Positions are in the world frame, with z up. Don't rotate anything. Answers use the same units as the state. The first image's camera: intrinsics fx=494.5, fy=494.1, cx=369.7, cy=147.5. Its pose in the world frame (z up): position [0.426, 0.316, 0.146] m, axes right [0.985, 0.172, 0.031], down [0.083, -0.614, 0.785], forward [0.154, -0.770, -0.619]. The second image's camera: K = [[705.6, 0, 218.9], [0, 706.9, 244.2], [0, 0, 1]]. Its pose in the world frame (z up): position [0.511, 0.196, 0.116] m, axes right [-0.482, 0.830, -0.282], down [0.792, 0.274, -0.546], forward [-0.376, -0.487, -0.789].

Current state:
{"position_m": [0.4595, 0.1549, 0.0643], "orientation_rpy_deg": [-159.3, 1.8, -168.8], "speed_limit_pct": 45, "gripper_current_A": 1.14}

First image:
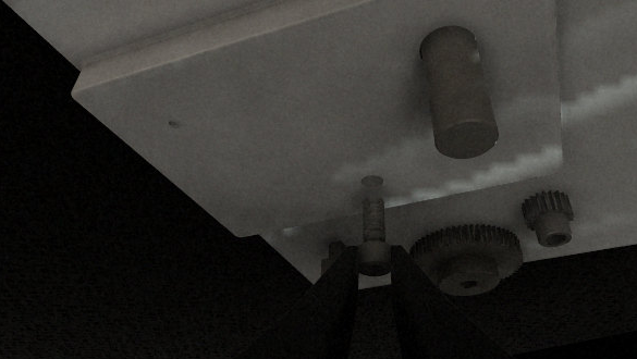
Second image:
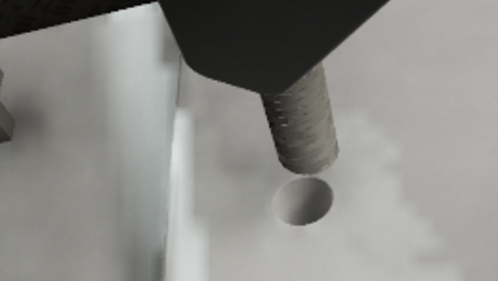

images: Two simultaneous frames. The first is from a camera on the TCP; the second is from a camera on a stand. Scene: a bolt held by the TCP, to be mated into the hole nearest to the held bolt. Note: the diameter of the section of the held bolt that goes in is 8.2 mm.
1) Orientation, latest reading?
[-159.3, 1.8, -168.8]
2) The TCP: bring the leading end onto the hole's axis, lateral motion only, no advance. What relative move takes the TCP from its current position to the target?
[0.0004, -0.0031, 0.0000]
